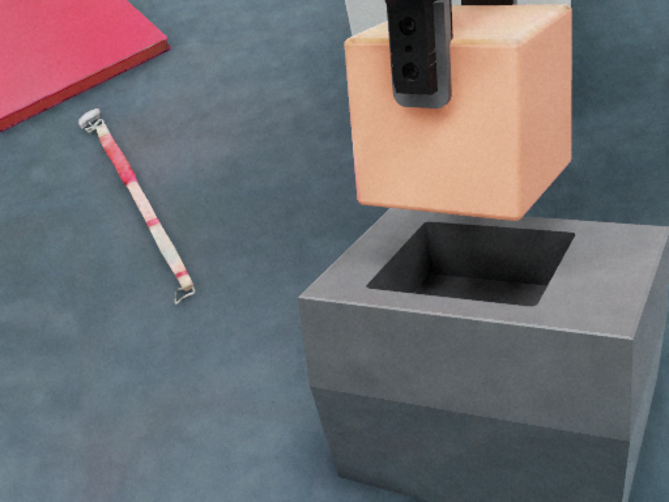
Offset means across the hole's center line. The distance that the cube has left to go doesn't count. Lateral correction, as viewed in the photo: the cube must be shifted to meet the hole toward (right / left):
Right
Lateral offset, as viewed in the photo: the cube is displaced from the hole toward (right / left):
Left
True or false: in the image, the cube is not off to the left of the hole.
False
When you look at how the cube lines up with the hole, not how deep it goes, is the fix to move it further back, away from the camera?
No
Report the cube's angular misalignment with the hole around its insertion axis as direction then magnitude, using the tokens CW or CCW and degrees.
CW 3
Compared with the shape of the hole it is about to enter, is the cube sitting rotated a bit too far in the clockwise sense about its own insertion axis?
Yes
